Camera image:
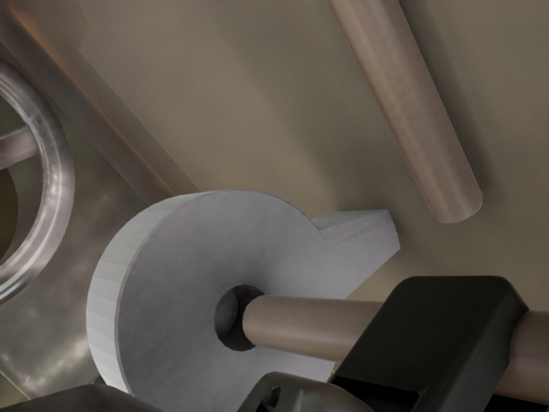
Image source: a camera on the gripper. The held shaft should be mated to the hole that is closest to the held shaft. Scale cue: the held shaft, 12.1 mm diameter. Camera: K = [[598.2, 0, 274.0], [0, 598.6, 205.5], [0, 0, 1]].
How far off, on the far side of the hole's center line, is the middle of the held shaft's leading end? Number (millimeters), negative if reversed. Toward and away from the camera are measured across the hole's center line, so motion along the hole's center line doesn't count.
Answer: +2
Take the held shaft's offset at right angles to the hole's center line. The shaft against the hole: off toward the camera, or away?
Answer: away
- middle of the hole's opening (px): (243, 317)
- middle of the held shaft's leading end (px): (263, 320)
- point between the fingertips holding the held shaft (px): (491, 325)
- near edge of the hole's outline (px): (214, 310)
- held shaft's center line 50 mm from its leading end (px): (419, 340)
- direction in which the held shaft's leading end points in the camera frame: [-0.53, 0.10, 0.84]
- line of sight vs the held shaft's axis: 31 deg
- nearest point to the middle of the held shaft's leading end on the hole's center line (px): (255, 320)
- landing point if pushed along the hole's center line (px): (250, 317)
